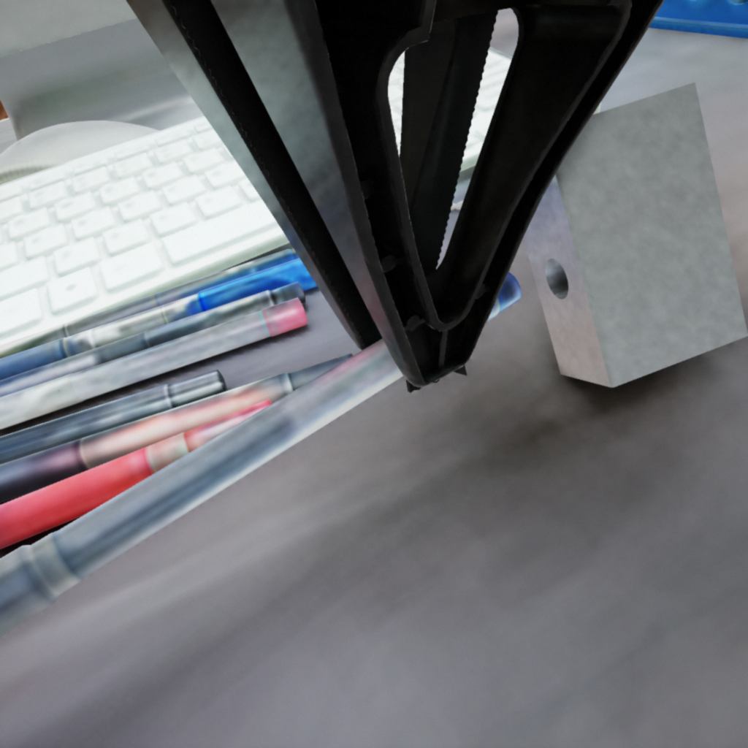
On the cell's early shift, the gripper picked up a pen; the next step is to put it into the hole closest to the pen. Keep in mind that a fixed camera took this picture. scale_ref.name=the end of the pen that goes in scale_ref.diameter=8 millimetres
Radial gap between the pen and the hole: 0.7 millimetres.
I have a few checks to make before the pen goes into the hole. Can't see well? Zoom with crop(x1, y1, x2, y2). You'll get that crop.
crop(480, 200, 600, 320)
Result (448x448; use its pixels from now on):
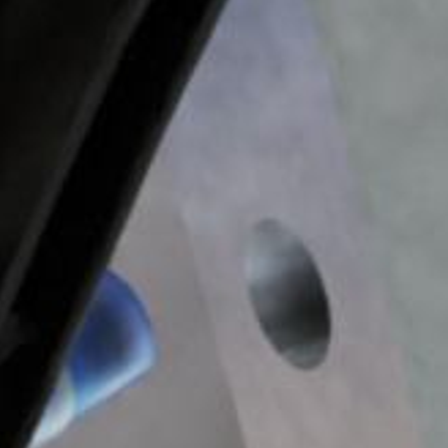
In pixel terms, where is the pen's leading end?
(111, 319)
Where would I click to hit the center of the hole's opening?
(286, 295)
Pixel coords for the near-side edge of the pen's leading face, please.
(149, 302)
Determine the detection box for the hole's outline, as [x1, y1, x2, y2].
[244, 218, 331, 370]
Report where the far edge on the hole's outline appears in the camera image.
(252, 306)
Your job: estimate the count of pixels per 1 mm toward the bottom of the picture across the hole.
17.0
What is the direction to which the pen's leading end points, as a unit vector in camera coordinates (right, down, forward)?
[0.79, -0.49, 0.36]
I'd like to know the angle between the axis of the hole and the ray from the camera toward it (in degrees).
64
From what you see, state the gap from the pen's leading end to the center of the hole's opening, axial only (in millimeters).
11
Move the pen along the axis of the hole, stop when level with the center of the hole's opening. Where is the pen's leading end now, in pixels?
(289, 257)
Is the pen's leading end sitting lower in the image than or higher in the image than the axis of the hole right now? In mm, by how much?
2 mm higher
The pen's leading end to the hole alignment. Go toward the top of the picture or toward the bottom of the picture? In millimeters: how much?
2 mm down
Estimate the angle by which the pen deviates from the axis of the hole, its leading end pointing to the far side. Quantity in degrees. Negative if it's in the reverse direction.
15
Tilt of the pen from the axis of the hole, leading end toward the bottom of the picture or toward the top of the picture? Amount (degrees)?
10° up
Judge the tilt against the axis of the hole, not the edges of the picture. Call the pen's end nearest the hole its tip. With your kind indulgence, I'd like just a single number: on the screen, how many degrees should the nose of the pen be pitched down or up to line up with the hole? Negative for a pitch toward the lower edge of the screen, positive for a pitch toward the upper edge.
-10°
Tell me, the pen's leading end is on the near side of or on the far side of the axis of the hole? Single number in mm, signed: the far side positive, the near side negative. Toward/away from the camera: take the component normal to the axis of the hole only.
-2
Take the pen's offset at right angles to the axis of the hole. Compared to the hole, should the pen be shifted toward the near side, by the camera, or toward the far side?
Toward the far side, 2 mm.
